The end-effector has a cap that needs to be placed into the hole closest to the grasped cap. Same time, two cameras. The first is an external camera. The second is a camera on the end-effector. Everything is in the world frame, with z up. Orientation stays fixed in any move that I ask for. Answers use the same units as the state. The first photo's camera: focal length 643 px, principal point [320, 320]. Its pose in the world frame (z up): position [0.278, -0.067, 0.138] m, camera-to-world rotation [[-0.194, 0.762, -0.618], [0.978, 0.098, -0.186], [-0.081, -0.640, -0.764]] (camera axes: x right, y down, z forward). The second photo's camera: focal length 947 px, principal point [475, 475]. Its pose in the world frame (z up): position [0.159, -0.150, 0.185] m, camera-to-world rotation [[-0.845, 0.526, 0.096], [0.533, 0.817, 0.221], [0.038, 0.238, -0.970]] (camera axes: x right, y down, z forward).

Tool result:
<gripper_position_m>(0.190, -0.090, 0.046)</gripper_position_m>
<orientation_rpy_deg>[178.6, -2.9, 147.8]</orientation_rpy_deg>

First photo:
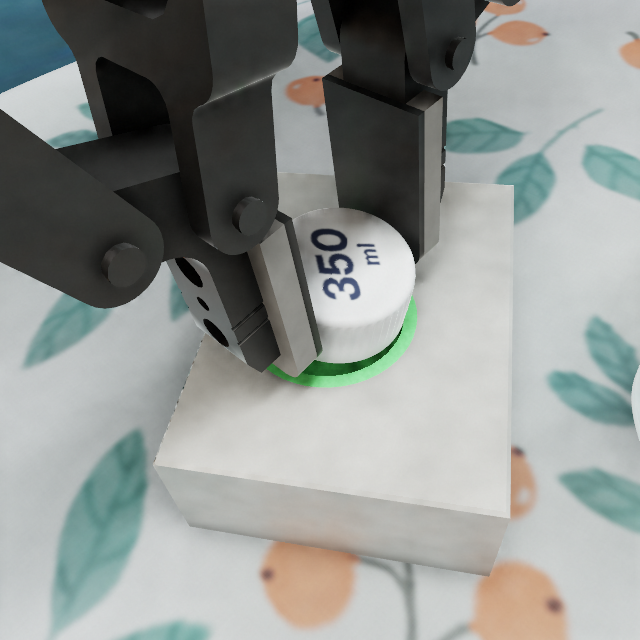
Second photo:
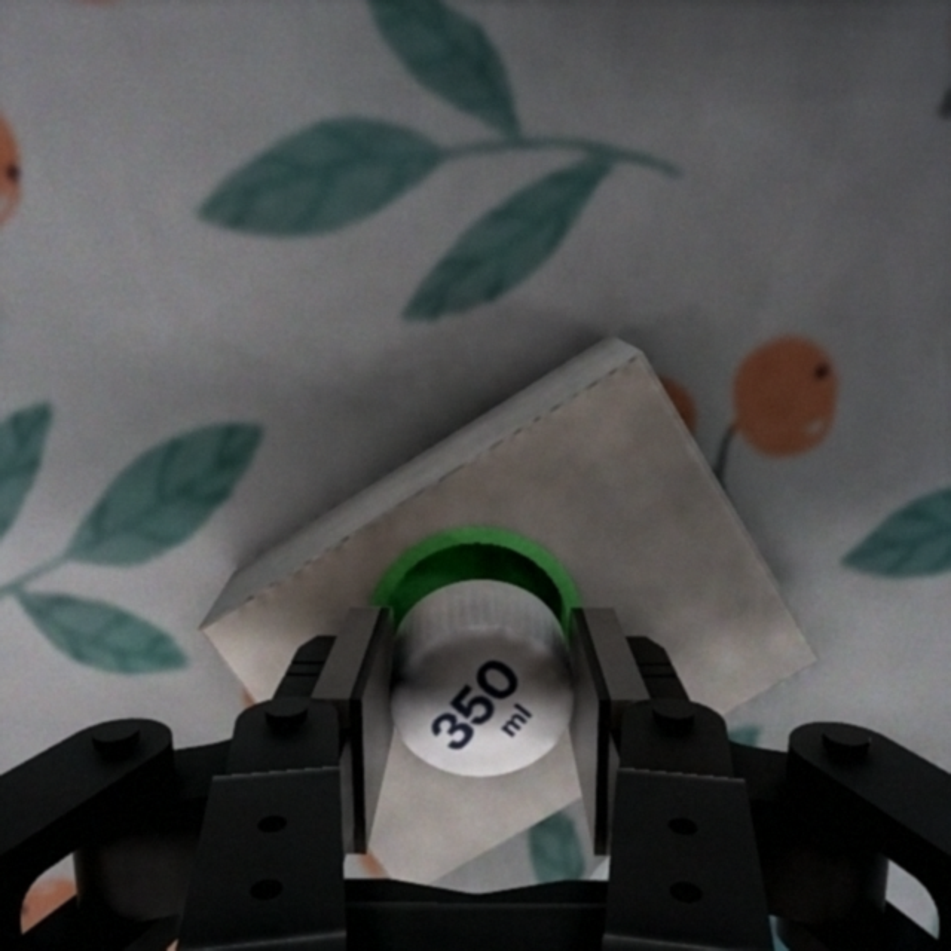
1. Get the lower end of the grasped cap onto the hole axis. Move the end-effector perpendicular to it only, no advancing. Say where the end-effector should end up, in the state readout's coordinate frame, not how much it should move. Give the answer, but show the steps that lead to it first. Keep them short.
Now at (0.190, -0.090, 0.046)
Move by (-0.001, -0.002, 0.000)
x: 0.190 - 0.001 = 0.189
y: -0.090 - 0.002 = -0.092
z: 0.046 + 0.000 = 0.046
Final answer: (0.189, -0.092, 0.046)
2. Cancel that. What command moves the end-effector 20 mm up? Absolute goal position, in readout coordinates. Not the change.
(0.190, -0.090, 0.066)
